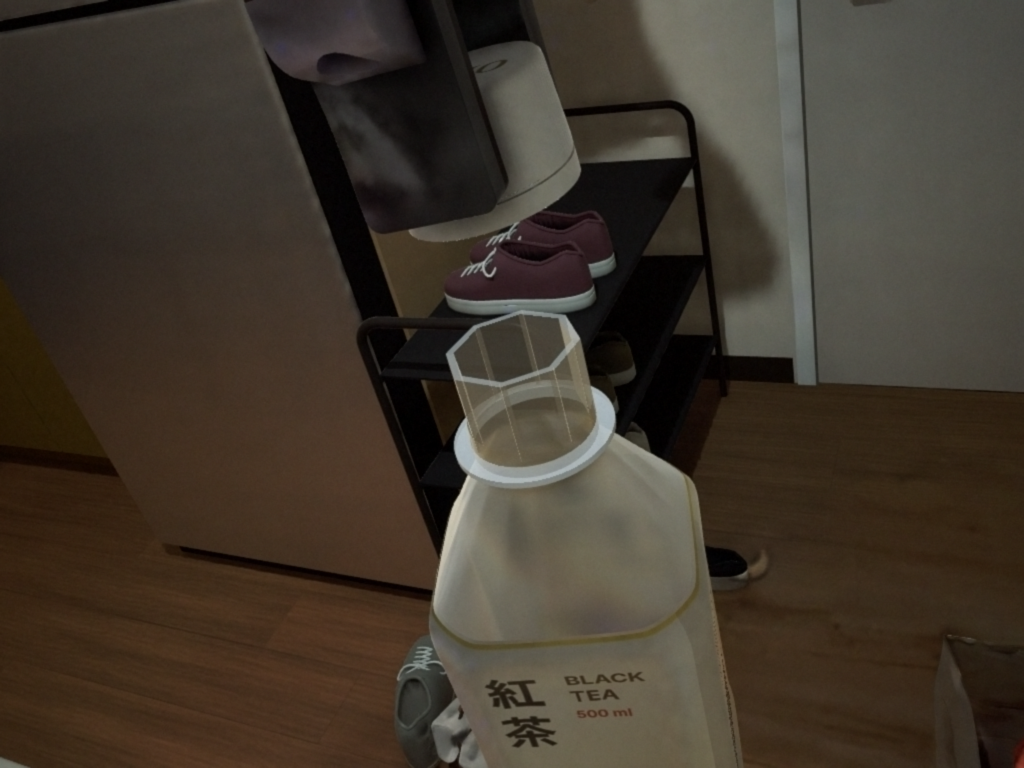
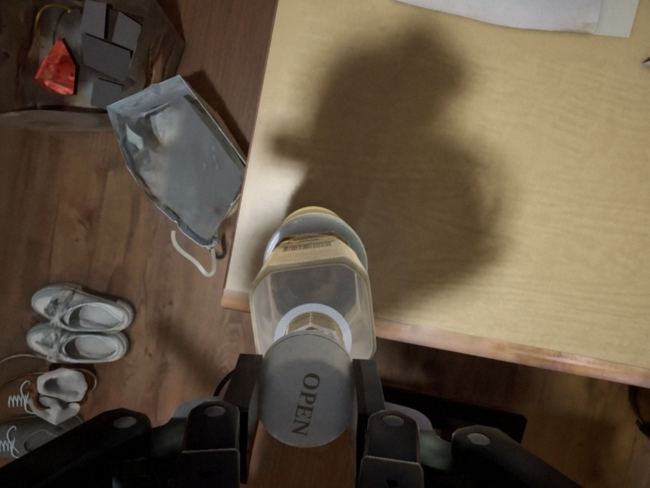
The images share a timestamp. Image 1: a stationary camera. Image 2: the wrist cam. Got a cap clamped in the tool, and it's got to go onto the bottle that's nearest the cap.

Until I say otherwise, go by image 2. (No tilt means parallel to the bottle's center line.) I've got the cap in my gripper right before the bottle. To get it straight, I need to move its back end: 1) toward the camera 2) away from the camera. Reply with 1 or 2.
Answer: 1
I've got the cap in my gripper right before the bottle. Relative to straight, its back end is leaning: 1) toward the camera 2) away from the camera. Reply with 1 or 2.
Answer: 2
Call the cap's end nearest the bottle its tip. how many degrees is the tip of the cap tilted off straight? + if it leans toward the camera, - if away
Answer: +6°
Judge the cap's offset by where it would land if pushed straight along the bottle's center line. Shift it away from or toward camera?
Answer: Away
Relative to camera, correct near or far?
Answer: Far
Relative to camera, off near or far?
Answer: Near
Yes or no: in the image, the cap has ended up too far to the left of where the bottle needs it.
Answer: Yes
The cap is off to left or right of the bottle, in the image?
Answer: Left
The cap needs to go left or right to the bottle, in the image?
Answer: Right
